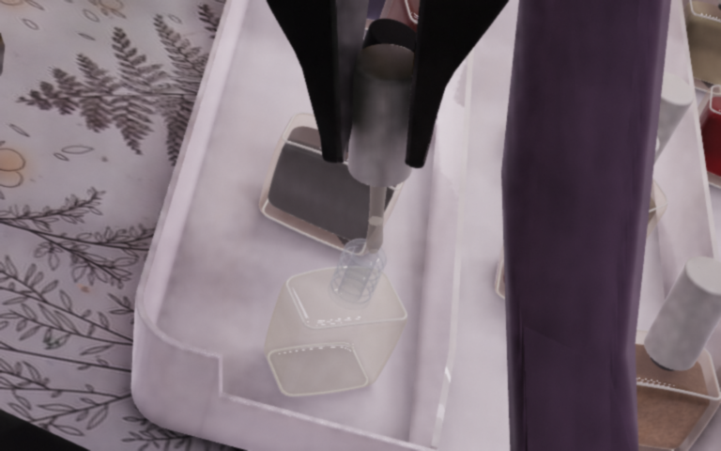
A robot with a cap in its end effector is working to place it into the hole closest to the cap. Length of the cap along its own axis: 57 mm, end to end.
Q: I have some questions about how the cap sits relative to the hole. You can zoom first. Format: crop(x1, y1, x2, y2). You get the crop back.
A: crop(310, 150, 460, 300)
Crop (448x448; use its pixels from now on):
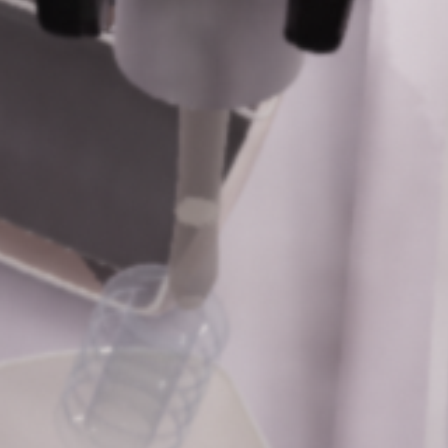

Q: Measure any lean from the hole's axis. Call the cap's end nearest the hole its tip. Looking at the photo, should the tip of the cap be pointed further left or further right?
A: It should be pointed further left.

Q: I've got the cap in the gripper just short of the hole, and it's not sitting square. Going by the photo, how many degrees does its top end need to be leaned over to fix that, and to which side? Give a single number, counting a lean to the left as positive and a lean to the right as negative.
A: -14°

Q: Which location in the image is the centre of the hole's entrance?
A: [168, 307]

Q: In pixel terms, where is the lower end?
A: [190, 302]

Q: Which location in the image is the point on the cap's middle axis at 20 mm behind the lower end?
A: [204, 118]

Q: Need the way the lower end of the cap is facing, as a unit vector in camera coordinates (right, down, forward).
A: [-0.05, 0.75, 0.66]

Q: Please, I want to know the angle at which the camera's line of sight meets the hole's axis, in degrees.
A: 48

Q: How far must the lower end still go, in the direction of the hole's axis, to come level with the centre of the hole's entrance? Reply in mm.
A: 1.7 mm

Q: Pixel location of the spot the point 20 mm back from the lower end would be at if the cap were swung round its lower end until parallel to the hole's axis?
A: [262, 130]

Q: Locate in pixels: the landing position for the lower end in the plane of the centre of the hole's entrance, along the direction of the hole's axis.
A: [185, 316]
